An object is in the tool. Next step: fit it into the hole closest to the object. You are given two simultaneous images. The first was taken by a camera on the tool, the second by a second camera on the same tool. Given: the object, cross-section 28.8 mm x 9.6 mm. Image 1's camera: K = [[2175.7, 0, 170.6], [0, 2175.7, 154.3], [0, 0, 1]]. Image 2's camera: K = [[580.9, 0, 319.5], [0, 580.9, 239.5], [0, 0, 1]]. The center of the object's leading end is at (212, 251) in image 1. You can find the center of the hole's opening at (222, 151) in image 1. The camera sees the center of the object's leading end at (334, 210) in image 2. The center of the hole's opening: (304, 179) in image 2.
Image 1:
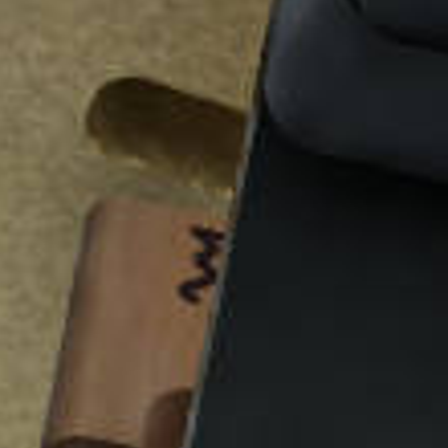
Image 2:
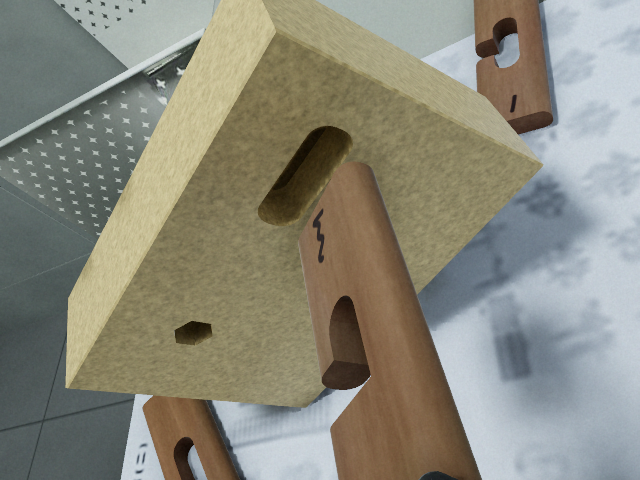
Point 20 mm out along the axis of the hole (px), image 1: (207, 275)
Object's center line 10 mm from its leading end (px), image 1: (206, 307)
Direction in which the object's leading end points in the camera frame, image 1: [0.08, -0.55, 0.83]
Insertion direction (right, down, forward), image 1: [0.10, -0.66, 0.75]
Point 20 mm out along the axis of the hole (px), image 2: (326, 235)
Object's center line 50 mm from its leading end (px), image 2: (381, 397)
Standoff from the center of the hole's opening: 11.4 mm
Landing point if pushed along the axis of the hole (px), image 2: (321, 180)
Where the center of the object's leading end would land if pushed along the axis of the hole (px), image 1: (220, 182)
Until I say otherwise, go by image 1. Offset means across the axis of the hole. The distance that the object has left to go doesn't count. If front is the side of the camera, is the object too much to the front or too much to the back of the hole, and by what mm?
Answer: Too much to the back, 4.7 mm.
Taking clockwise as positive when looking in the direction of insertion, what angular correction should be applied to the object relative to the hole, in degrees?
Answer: 9°
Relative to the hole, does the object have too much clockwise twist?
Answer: No.
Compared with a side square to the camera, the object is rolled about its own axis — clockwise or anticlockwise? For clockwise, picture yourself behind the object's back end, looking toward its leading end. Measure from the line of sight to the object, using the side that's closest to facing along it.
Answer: Clockwise
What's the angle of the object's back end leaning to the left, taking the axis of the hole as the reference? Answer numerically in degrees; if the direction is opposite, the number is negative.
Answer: 0
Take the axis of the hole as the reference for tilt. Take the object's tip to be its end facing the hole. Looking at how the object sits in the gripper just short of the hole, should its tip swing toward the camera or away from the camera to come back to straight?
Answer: Its tip should swing 8° toward the camera.
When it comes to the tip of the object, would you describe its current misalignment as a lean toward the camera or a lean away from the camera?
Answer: Away
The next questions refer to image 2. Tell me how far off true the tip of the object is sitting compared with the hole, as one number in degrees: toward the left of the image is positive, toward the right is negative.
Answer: -6°
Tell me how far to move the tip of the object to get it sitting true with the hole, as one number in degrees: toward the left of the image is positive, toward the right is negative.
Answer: 6°
